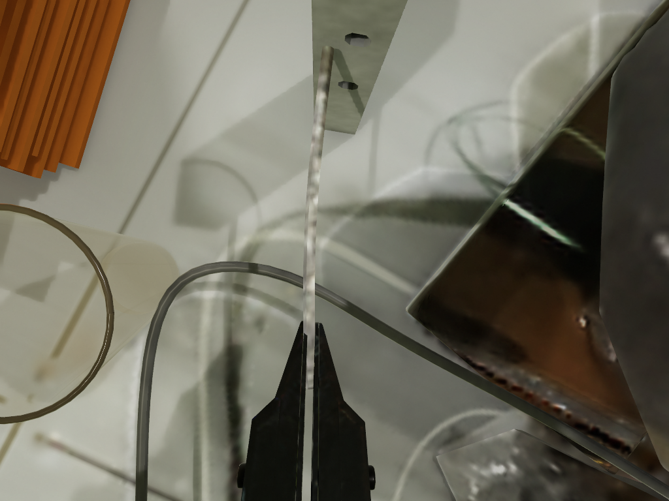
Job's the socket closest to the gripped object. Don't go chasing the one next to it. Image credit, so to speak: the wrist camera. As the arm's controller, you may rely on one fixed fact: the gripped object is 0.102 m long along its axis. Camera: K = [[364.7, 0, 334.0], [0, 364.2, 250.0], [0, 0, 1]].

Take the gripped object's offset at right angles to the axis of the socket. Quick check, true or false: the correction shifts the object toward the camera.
True
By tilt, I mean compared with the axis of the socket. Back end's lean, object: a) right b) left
a
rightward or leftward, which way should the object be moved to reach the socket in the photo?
rightward
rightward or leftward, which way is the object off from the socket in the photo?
leftward
